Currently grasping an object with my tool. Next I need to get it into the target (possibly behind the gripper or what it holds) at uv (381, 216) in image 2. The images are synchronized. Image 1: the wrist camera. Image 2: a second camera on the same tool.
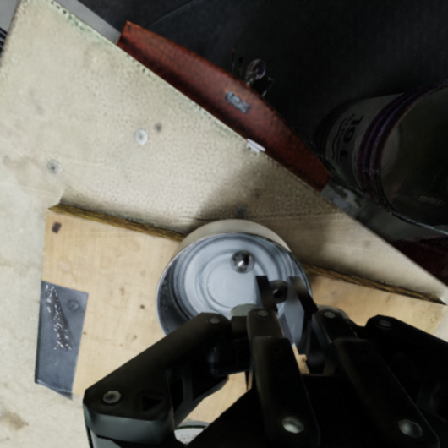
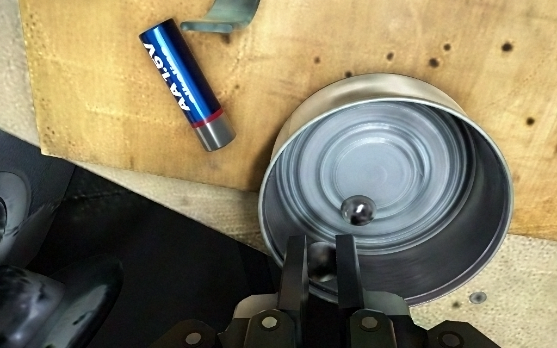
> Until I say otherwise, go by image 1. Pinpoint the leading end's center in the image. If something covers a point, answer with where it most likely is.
(276, 290)

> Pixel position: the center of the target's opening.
(233, 308)

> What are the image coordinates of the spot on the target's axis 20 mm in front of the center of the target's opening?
(234, 327)

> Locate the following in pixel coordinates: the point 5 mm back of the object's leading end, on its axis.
(277, 296)

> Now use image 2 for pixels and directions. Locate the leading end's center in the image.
(321, 260)

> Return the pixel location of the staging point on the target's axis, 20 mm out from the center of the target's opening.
(389, 251)

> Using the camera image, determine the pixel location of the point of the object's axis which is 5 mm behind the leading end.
(321, 266)

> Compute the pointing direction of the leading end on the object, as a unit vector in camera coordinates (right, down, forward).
[0.10, -0.27, 0.96]

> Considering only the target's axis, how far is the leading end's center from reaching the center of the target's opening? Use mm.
5.6 mm

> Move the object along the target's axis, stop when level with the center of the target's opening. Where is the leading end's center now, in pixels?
(321, 250)

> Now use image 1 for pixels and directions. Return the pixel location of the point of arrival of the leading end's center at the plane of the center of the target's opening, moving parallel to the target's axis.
(274, 286)

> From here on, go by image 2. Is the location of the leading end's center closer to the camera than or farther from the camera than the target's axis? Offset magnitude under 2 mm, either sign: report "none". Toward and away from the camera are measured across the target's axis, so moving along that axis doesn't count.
farther

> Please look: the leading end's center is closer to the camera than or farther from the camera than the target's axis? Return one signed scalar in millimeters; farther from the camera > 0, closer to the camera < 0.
12.4

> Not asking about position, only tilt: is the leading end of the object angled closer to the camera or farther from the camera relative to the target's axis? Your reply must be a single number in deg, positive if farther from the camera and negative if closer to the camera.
11

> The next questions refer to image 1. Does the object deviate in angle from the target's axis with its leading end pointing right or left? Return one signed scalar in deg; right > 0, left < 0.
2

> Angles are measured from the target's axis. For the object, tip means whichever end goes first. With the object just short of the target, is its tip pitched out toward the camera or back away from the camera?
Out toward the camera

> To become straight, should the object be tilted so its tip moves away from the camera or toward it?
It should be tilted so its tip moves away from the camera.
